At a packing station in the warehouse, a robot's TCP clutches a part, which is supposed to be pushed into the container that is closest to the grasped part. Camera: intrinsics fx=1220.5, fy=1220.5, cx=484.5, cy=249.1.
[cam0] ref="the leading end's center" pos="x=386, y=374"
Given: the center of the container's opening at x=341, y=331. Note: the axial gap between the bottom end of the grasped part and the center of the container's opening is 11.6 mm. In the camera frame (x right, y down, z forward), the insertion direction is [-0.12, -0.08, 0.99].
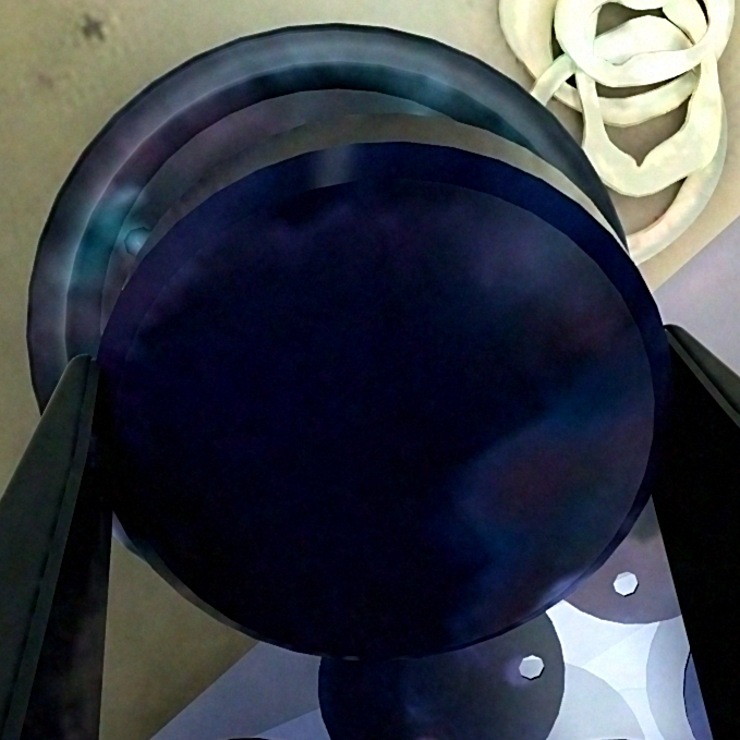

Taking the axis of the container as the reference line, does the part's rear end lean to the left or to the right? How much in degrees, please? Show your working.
Leading end at x=386, y=374
10 mm back along its center line: x=389, y=417
If it were straight, that would be at x=389, y=392
The difference has a component of 0.2 px to the right
At about 9.91 px/mm, that's 0.2 / 9.91 = 0.0 mm
Its rear end leans asin(0.0 / 10) = 0° that way
=> 0 degrees
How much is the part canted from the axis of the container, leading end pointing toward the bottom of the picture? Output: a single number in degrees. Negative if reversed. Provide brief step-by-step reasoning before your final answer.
Leading end at x=386, y=374
10 mm back along its center line: x=389, y=417
If it were straight, that would be at x=389, y=392
The difference has a component of 26.6 px toward the bottom of the picture
At about 9.75 px/mm, that's 26.6 / 9.75 = 2.7 mm
Its rear end leans asin(2.7 / 10) = 16° that way, so its leading end points toward the top of the picture
=> -16
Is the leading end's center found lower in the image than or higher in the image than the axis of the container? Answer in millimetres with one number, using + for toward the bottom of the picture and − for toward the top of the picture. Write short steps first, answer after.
Leading end at x=386, y=374, container at x=341, y=331
Gap along the axis ≈ 11.6 mm
Pushed straight in, it lands at x=382, y=356
Its miss has a component of 26.1 px toward the bottom of the picture
Scale that way ≈ 8.39 px/mm
Offset = 26.1 / 8.39 = 3.1 mm
=> 3.1
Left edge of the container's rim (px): x=67, y=335
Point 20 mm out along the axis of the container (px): x=341, y=359
